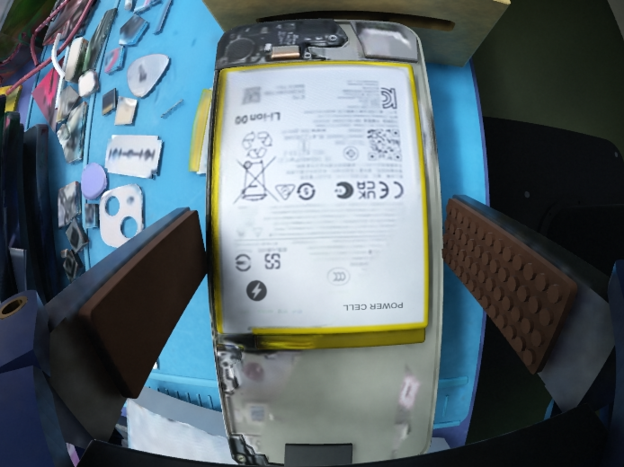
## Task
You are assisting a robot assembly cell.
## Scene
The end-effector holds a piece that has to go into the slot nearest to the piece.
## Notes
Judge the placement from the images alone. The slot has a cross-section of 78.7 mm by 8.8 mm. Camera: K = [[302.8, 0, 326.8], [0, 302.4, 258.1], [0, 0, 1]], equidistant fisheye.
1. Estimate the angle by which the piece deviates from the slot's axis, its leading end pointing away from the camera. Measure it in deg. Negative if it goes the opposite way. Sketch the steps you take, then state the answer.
If it were straight, the piece would be seen about 51° from end-on
It's seen about 47° from end-on
Its rear end leans 51 - 47 = 4° closer to the camera, so its leading end points farther from the camera
So: 4
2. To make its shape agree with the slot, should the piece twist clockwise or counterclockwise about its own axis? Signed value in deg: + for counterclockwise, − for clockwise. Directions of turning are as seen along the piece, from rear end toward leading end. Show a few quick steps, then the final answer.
Across its leading end, its midline runs from [234, 28] to [404, 25]
Matched to the slot, that would run from [236, 32] to [406, 21]
So it's rolled about 5° clockwise
So: 5
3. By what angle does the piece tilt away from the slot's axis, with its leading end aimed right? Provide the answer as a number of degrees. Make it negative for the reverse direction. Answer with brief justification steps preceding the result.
Leading end at [319, 21]
50 mm back along its center line: [320, 136]
If it were straight, that would be at [315, 140]
The difference has a component of 5.8 px right
At about 3.1 px/mm, that's 5.8 / 3.1 = 1.9 mm
Its rear end leans asin(1.9 / 50) = 2° that way, so its leading end points left
So: -2
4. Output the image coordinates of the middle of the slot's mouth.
[356, 17]
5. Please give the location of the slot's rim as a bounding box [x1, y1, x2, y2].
[258, 10, 454, 31]
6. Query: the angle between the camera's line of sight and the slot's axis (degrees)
51 degrees
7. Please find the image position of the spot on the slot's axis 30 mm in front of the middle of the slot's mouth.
[357, 79]
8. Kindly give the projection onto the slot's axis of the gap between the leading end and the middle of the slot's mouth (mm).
4.7 mm
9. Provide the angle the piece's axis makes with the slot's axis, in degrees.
4 degrees
